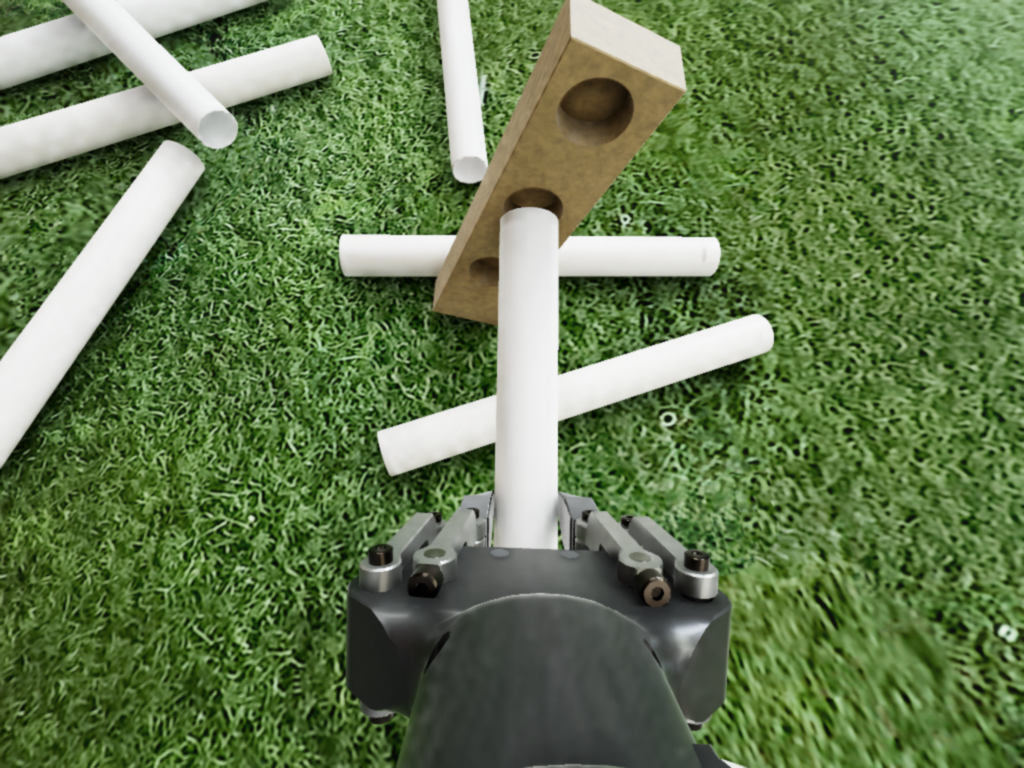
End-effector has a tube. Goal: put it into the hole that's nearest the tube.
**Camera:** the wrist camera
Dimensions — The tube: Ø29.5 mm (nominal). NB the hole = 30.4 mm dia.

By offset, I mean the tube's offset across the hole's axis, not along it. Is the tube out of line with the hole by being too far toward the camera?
No
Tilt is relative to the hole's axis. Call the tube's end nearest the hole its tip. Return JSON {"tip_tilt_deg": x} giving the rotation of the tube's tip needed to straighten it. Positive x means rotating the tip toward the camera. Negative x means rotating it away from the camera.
{"tip_tilt_deg": -14}
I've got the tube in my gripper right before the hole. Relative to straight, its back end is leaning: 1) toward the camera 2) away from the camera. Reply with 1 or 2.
2
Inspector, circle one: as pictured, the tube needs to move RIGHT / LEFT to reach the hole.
Right
